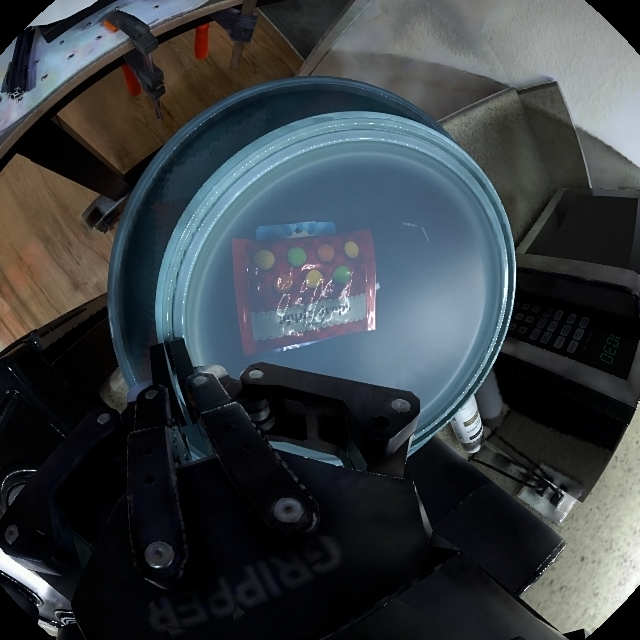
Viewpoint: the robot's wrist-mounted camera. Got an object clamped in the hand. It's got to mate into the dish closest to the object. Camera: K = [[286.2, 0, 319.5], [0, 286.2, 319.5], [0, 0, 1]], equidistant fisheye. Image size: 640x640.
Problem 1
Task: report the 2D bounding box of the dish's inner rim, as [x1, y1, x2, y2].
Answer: [122, 85, 496, 485]

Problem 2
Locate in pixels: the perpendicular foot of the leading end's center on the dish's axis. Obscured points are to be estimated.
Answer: (385, 312)

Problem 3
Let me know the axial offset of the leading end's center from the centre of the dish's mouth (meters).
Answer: 0.018 m

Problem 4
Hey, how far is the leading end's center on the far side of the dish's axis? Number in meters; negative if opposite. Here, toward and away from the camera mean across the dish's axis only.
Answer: -0.006

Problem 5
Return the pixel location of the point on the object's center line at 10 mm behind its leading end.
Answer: (373, 342)

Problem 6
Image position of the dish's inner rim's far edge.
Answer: (478, 361)

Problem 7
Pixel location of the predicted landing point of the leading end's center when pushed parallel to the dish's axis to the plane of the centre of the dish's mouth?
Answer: (351, 326)

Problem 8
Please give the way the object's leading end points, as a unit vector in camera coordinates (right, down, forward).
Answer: [-0.23, -0.37, 0.90]

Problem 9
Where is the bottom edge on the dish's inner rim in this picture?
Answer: (284, 486)

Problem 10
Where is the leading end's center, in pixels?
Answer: (366, 334)

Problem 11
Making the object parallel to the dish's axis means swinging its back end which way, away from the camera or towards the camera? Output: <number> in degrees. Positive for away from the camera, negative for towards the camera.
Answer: +5

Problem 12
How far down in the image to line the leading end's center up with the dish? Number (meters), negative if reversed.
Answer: -0.016

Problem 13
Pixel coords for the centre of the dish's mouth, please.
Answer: (368, 306)

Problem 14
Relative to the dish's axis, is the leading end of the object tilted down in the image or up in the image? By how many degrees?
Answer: up, 10 degrees

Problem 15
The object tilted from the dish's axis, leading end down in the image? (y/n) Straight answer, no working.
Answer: no
